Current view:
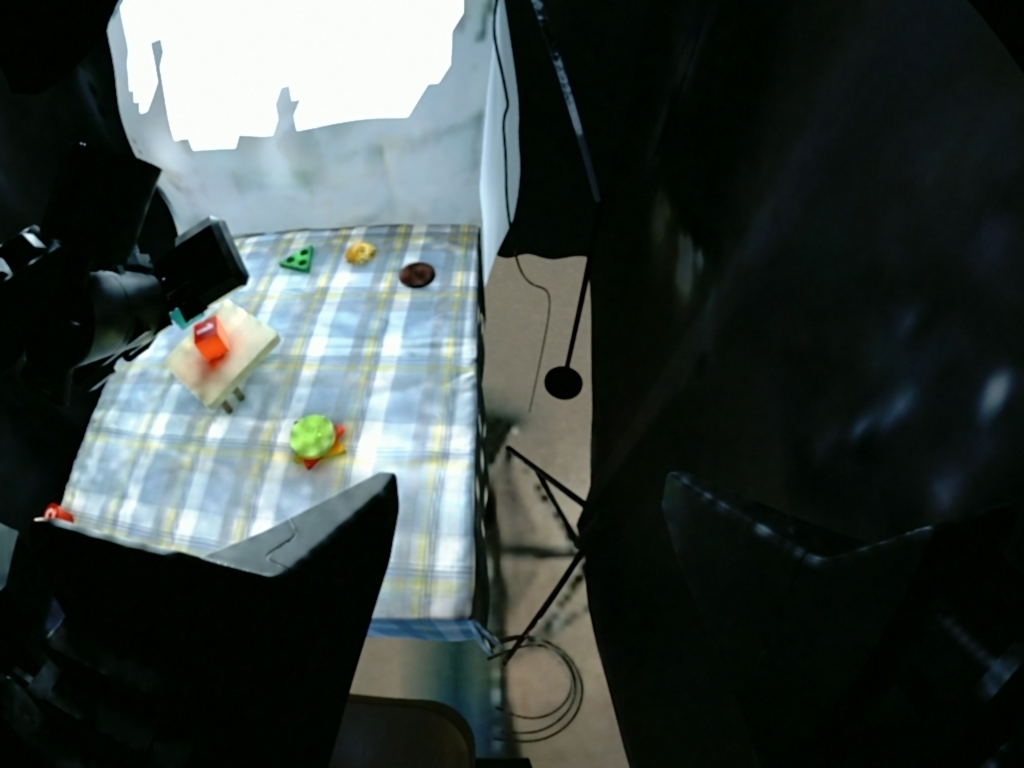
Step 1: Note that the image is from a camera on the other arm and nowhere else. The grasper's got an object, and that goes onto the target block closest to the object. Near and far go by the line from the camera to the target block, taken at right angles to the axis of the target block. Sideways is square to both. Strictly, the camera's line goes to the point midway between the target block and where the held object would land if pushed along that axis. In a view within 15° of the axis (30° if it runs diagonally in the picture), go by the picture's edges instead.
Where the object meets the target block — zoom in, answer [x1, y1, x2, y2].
[140, 270, 240, 370]
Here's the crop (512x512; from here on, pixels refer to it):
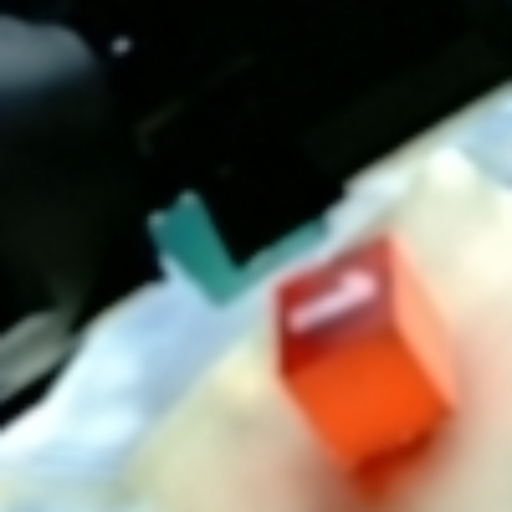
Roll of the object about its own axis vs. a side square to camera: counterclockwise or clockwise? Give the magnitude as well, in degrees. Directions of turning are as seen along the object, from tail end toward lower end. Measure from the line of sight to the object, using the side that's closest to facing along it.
clockwise, 23 degrees
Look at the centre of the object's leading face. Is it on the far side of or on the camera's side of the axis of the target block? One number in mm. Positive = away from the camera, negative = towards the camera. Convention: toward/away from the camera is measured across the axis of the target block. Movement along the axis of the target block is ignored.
-2.7
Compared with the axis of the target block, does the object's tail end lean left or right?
left
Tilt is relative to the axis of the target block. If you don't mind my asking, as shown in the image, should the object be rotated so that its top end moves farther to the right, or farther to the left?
Its top end should move 9° farther to the right.
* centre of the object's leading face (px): (269, 225)
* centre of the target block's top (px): (332, 302)
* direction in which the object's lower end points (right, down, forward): [0.09, 0.48, 0.87]
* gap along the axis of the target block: 27.2 mm
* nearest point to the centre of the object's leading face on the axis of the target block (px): (274, 212)
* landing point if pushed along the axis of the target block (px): (328, 316)
